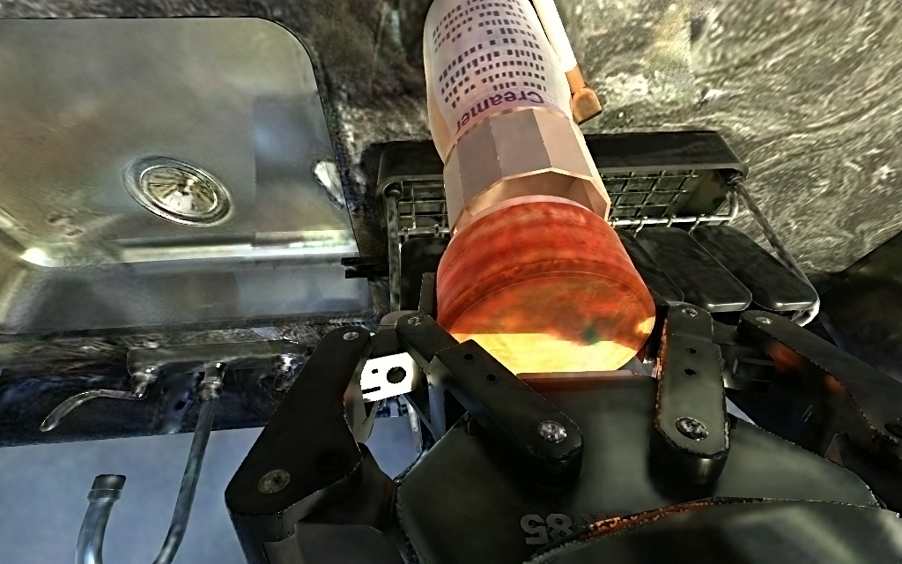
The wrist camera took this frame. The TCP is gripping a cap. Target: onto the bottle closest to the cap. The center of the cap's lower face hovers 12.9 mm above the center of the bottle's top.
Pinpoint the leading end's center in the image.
(524, 265)
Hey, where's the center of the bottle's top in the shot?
(528, 231)
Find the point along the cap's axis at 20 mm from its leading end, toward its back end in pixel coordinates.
(533, 303)
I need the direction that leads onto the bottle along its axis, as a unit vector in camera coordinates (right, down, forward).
[-0.08, -0.83, 0.55]
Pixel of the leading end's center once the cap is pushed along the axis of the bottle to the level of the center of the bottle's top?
(518, 240)
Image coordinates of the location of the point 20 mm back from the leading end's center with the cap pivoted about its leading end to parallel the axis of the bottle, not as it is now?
(534, 308)
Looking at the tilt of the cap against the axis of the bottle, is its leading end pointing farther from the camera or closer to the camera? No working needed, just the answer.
farther
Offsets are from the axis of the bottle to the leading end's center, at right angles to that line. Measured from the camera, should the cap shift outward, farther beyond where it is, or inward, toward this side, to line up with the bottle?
Inward
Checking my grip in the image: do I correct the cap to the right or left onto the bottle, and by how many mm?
Right, 5 mm
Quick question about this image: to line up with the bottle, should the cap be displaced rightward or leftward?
It should be displaced rightward.
